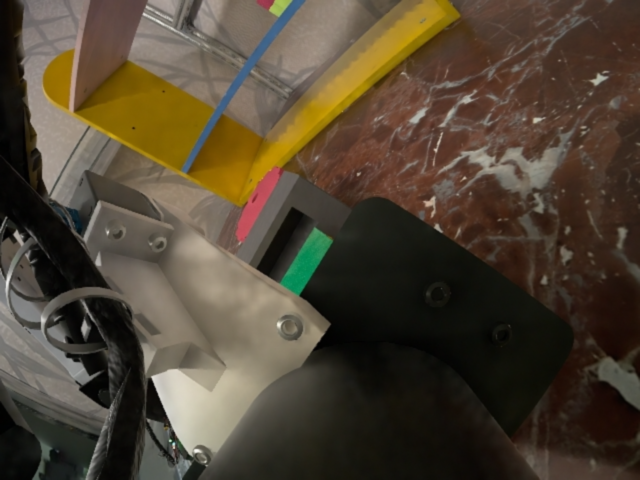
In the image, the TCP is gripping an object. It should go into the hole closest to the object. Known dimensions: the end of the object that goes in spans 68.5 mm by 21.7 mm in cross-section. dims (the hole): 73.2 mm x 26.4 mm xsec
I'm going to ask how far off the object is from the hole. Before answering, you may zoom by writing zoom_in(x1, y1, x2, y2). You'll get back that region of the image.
zoom_in(180, 150, 400, 370)
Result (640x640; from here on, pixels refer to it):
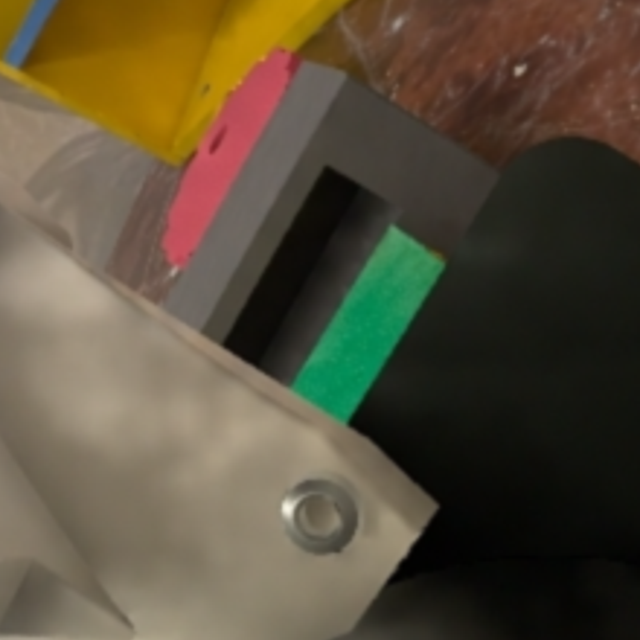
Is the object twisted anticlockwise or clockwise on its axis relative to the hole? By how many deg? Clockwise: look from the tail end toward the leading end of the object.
1° clockwise
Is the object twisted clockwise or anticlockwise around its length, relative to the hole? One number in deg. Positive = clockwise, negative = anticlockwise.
1
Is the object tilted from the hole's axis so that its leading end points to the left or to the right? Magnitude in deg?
0°
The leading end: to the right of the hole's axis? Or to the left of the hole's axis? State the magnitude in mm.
13.0 mm right
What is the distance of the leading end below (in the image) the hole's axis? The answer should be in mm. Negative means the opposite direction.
11.7
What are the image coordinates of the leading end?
(353, 351)
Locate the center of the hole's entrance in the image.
(296, 306)
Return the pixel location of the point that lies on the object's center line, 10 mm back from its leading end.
(366, 365)
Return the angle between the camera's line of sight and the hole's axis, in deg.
25
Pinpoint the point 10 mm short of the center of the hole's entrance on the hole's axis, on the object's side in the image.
(306, 318)
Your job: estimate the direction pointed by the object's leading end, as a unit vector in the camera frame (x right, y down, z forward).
[-0.37, -0.28, 0.88]
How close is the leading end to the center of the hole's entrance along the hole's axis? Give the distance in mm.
8.5 mm
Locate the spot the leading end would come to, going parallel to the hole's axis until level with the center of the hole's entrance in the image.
(343, 340)
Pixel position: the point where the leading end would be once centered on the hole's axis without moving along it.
(305, 316)
